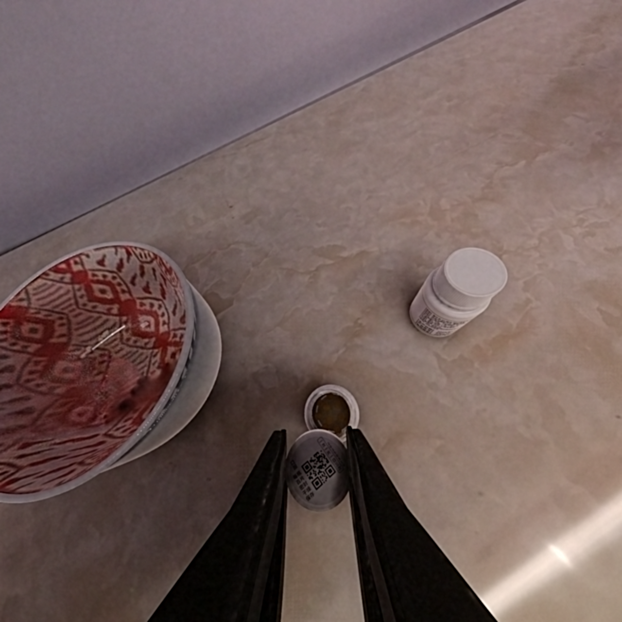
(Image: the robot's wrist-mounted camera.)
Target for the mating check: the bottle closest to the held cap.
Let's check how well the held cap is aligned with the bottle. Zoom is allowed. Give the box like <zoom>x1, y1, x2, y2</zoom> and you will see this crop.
<zoom>210, 340, 470, 600</zoom>
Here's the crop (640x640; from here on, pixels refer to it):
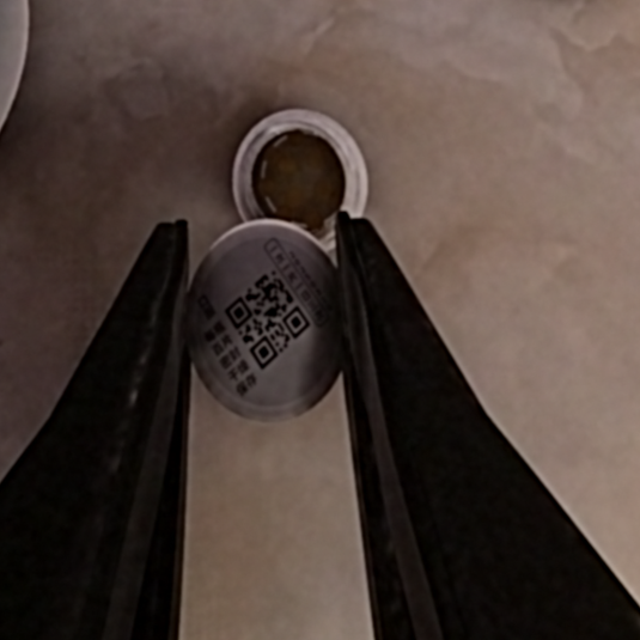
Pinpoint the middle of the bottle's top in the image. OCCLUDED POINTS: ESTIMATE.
(294, 181)
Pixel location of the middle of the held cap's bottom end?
(268, 306)
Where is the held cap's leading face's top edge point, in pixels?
(267, 219)
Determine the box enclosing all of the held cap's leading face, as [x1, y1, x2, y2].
[190, 219, 346, 404]
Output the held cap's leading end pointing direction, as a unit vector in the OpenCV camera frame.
[0.04, 0.44, 0.90]
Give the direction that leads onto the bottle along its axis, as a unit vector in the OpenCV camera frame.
[0.14, 0.38, 0.91]
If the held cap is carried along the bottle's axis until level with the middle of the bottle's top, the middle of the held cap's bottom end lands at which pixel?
(272, 298)
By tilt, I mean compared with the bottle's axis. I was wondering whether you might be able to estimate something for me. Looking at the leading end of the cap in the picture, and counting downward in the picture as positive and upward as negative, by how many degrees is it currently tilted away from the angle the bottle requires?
+4°
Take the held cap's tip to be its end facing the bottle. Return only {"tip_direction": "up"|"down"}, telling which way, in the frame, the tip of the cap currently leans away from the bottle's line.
{"tip_direction": "down"}
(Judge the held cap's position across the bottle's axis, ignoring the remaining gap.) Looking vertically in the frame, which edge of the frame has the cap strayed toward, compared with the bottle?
The bottom edge
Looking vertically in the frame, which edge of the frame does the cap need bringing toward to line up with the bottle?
The top edge
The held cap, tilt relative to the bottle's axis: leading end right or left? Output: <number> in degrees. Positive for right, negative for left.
-5
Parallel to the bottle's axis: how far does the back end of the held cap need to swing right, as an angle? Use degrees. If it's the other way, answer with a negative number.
-5
